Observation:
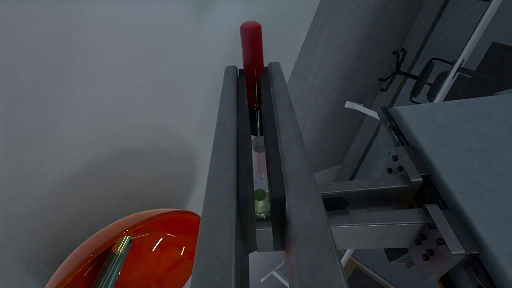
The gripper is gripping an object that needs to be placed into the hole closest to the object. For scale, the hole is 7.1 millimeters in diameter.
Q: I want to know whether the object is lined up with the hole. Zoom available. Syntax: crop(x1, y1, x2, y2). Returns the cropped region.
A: crop(200, 110, 310, 220)
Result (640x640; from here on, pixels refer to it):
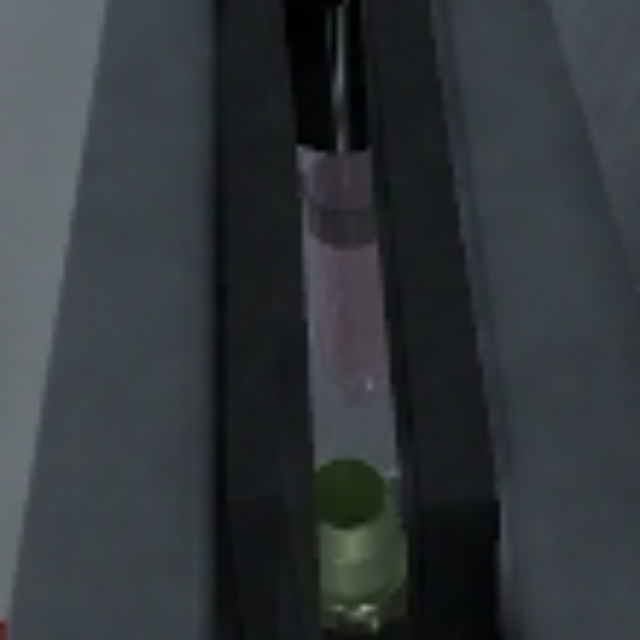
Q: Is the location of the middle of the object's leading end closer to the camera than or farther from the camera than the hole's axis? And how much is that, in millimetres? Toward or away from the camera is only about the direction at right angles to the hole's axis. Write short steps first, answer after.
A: Leading end at [363, 381], hole at [345, 492]
Gap along the axis ≈ 14.8 mm
Pushed straight in, it lands at [370, 484]
Its miss has a component of 6.4 px farther from the camera
Scale that way ≈ 9.67 px/mm
Offset = 6.4 / 9.67 = 0.7 mm
=> Farther, 0.7 mm
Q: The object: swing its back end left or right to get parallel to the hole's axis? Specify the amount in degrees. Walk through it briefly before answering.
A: Leading end at [363, 381]
30 mm back along its center line: [341, 110]
If it were straight, that would be at [344, 110]
The difference has a component of 3.3 px left
At about 14.79 px/mm, that's 3.3 / 14.79 = 0.2 mm
Its back end leans asin(0.2 / 30) = 0° that way
=> 0°
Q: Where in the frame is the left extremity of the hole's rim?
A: [304, 496]
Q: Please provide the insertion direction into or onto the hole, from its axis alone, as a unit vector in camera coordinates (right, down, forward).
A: [0.06, 0.69, 0.72]
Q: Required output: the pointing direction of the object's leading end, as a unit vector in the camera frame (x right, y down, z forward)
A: [0.07, 0.69, 0.72]
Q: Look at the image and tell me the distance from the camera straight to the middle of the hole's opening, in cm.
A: 14.3 cm
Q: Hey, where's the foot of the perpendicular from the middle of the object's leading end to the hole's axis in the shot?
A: [336, 390]
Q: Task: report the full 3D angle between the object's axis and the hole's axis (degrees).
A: 0°
